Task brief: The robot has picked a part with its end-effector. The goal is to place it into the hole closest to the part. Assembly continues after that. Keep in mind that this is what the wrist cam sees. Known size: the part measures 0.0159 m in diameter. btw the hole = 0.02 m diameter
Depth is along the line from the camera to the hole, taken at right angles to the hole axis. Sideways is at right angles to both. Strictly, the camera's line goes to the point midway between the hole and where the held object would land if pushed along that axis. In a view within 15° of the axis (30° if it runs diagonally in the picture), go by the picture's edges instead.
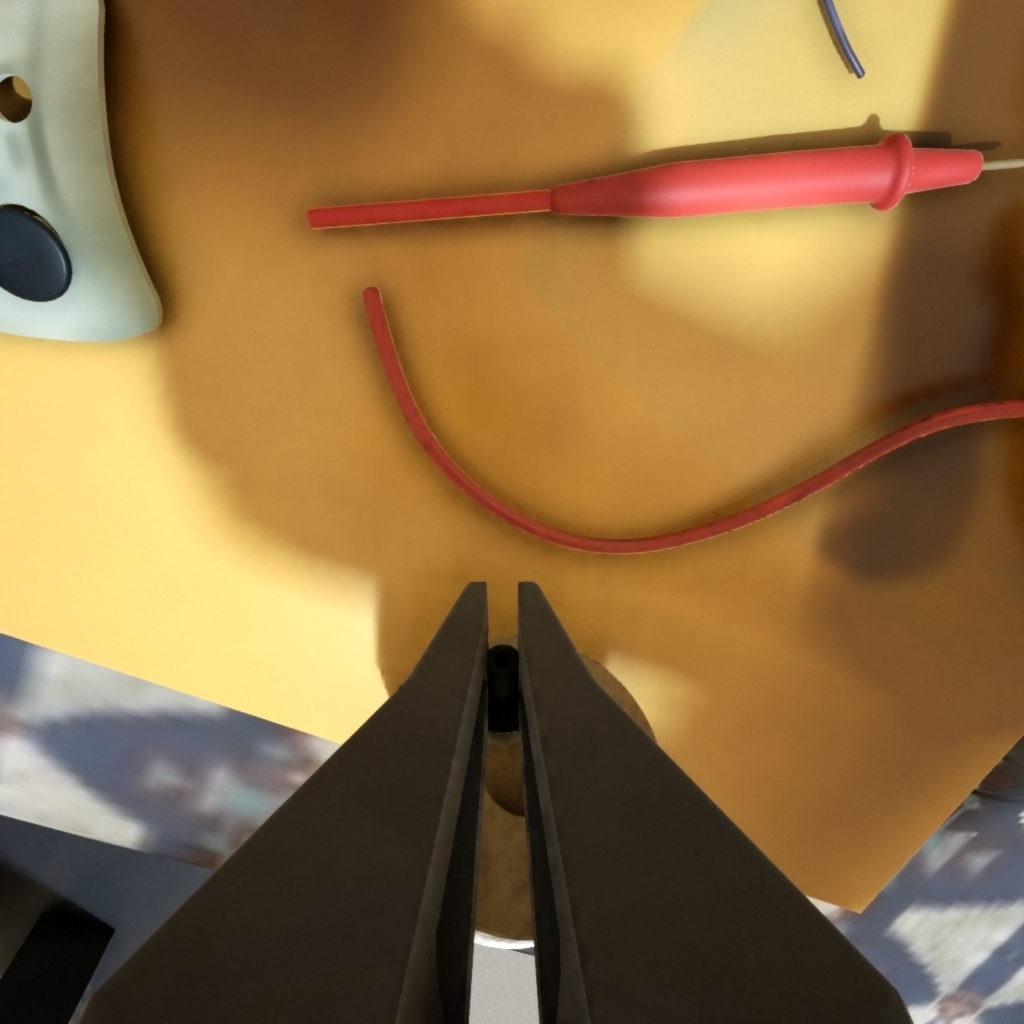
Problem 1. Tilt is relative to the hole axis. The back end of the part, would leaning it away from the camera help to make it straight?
No
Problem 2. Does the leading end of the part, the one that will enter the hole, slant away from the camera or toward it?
toward
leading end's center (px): [504, 719]
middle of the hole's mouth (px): [526, 766]
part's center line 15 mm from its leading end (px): [503, 678]
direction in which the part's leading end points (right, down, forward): [0.01, 0.70, 0.72]
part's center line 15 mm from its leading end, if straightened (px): [517, 689]
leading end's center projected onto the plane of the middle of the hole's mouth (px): [488, 756]
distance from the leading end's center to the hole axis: 9 mm
